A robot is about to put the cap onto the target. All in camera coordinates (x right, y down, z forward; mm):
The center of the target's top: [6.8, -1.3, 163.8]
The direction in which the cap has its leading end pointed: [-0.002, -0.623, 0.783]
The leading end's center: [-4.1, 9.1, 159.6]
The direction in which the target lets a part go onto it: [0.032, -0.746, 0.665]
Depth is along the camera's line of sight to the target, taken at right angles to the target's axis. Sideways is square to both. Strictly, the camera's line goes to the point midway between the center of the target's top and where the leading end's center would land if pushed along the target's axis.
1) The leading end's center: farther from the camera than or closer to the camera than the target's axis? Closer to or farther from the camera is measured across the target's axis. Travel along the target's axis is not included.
farther

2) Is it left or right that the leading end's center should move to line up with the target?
right

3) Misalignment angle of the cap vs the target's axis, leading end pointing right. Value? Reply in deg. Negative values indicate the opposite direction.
-2

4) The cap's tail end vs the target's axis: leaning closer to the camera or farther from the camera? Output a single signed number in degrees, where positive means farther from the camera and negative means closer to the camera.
-10
